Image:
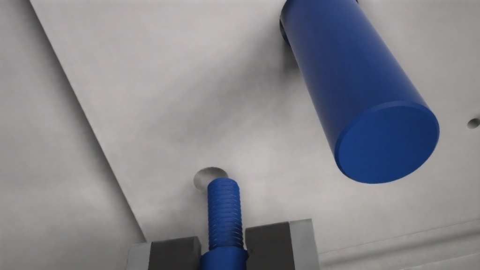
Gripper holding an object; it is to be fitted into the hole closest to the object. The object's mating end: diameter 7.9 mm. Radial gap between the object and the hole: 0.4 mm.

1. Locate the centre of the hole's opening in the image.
[210, 180]

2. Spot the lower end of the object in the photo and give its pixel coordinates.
[223, 187]

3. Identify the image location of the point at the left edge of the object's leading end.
[207, 188]

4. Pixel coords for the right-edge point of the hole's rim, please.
[228, 178]

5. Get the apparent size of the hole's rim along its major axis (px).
35 px

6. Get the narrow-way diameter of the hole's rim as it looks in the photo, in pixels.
25 px

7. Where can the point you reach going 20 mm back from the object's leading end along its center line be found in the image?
[226, 260]

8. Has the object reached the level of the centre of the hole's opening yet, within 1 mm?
No

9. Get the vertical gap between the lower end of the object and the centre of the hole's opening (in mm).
4.6 mm

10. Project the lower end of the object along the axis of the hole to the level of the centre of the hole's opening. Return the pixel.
[221, 174]

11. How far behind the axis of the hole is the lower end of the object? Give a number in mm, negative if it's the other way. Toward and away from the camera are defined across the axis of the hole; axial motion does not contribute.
-1.6

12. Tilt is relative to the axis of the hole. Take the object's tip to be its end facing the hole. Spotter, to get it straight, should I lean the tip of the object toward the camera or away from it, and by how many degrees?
Away from the camera, 9°

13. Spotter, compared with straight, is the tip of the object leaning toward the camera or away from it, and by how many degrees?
Toward the camera, 9°

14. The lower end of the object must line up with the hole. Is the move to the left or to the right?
Left

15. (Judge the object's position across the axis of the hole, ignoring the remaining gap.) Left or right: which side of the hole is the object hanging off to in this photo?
right

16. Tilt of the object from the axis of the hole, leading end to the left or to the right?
Right

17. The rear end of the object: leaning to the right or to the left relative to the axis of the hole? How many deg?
Left, 3 degrees
